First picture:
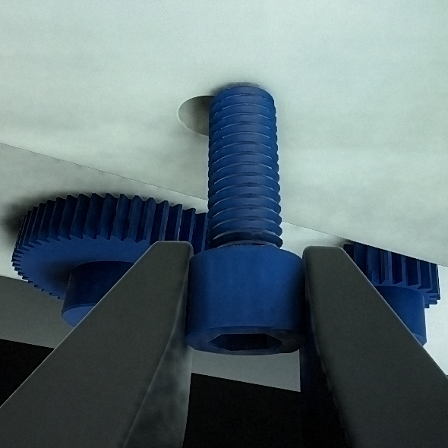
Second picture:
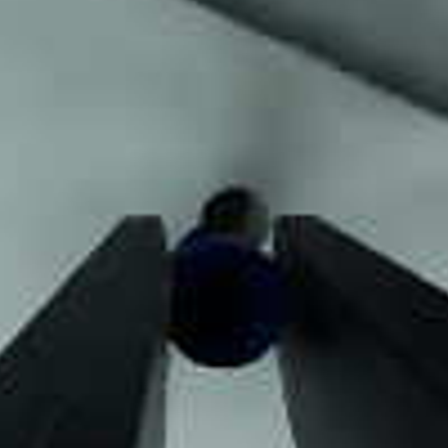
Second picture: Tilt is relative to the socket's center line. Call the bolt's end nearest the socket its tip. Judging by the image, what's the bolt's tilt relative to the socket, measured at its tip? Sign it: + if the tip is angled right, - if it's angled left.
6°

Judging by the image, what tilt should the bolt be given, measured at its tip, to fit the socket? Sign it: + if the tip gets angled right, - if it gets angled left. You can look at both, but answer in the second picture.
-6°

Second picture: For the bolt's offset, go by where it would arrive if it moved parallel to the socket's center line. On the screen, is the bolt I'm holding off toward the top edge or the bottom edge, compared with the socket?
bottom

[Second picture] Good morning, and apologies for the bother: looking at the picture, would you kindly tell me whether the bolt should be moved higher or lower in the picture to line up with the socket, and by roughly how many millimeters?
Higher, by 4 mm

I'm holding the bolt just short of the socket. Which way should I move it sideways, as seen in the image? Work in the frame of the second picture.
Right.

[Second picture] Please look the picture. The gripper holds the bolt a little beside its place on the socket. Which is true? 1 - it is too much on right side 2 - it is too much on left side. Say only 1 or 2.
2
